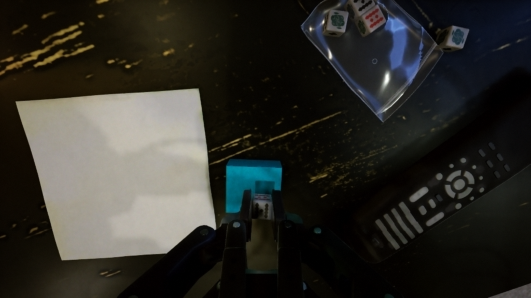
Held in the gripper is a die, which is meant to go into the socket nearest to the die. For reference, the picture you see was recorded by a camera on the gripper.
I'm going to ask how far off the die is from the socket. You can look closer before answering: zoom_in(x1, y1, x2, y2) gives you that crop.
zoom_in(220, 150, 320, 250)
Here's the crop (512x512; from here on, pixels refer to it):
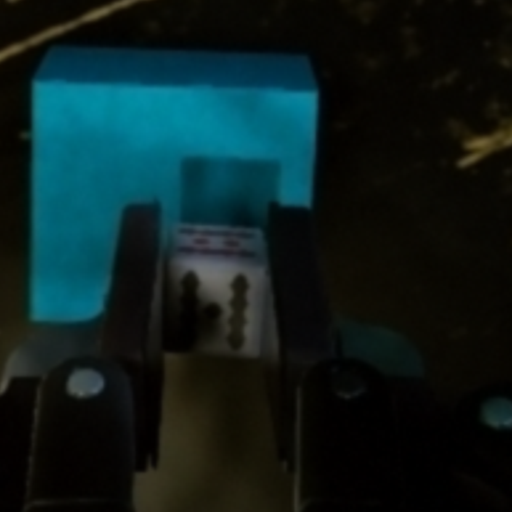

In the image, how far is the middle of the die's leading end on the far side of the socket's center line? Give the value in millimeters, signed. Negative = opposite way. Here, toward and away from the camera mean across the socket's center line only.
6

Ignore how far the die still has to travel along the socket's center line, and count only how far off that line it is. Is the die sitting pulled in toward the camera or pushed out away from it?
Pushed out away from the camera, 6 mm.

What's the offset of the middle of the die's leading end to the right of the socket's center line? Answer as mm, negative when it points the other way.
-3

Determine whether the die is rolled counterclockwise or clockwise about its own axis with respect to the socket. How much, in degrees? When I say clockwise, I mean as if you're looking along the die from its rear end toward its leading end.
Clockwise, 1.7°

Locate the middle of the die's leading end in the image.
(213, 268)

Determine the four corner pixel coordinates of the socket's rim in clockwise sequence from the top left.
(180, 155), (282, 159), (277, 254), (176, 251)

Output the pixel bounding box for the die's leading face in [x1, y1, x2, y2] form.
[162, 220, 265, 315]

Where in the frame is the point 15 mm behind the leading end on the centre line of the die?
(212, 309)

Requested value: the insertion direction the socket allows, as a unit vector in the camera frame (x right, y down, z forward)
[-0.02, -0.20, 0.98]

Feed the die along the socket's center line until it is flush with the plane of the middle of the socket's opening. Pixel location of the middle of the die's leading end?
(213, 239)
